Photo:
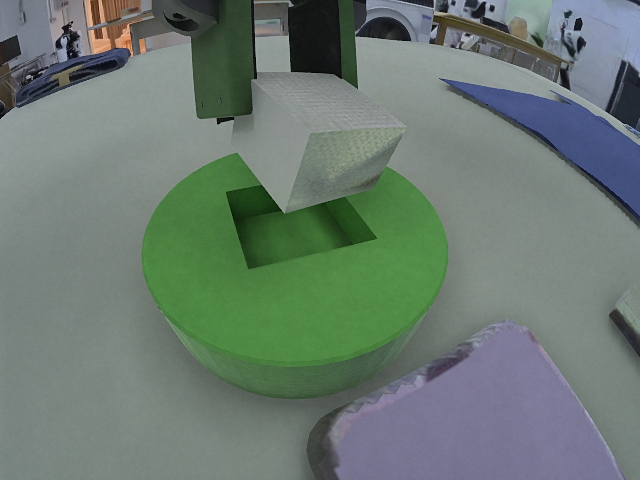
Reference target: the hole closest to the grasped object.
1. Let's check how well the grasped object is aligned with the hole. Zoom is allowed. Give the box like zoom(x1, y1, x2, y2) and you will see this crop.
zoom(130, 20, 440, 330)
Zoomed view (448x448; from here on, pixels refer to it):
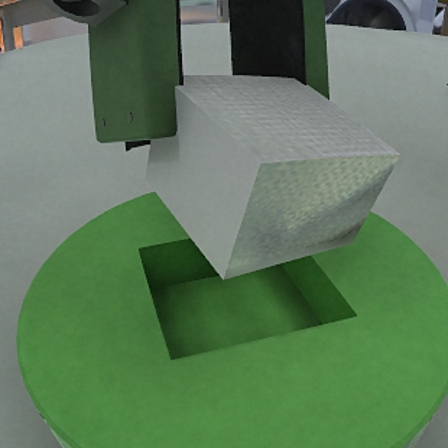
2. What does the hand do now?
Swing the grasped object's upper end 14.1° to the left and 6.7° away from the viewer, pivoting on its leading end. Turn it 16.0° clockwise, as seen from its upper end. Move the grasped object 2.2 mm to the left and 4.0 mm toward the viewer. Then guide it straight in.
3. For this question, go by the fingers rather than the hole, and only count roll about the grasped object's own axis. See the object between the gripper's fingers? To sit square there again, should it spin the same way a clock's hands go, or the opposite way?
It should spin the opposite way to a clock's hands, by 2.8°.
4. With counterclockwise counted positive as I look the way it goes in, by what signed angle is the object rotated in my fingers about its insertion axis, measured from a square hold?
-2.8°
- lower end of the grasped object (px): [249, 209]
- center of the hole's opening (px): [237, 278]
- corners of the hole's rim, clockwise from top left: [138, 248], [289, 222], [357, 316], [163, 361]
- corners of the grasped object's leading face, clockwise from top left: [146, 178], [271, 161], [351, 244], [217, 281]
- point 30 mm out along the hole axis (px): [238, 131]
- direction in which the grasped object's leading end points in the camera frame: [-0.30, 0.61, 0.74]
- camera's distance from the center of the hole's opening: 8.4 cm
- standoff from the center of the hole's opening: 13.3 mm
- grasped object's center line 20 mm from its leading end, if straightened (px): [252, 105]
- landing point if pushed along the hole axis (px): [248, 266]
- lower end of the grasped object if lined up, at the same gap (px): [237, 220]
